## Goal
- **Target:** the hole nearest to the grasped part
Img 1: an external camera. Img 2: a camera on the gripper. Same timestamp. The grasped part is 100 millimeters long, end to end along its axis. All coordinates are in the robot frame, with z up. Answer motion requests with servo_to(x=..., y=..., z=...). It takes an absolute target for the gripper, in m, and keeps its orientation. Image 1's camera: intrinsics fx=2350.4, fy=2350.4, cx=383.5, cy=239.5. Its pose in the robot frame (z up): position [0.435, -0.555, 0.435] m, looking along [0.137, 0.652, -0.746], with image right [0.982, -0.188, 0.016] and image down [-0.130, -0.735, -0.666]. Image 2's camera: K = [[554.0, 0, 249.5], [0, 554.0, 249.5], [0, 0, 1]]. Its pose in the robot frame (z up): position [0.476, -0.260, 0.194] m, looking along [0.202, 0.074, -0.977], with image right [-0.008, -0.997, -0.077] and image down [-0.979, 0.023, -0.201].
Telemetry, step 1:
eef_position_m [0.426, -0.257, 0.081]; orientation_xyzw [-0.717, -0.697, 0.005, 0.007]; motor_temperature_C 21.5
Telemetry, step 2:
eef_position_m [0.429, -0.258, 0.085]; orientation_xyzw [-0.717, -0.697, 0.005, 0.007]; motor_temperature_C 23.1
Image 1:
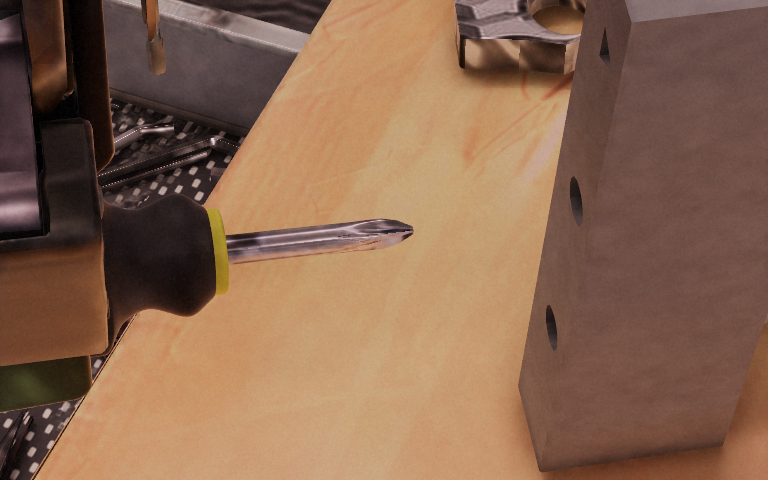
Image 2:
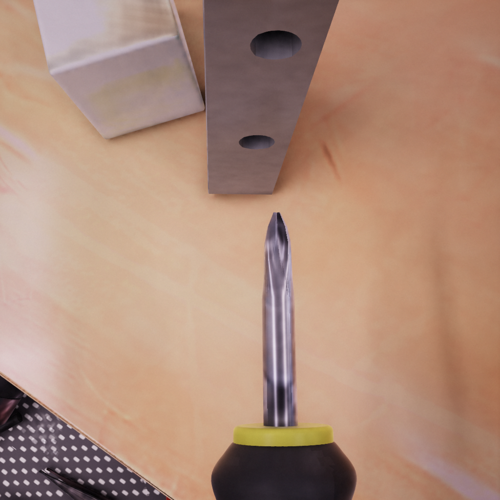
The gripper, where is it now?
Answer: [0.429, -0.258, 0.085]

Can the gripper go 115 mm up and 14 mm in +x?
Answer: servo_to(x=0.443, y=-0.258, z=0.200)

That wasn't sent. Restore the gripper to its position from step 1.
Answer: servo_to(x=0.426, y=-0.257, z=0.081)

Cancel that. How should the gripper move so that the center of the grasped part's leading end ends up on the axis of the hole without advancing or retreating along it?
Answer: servo_to(x=0.429, y=-0.258, z=0.088)
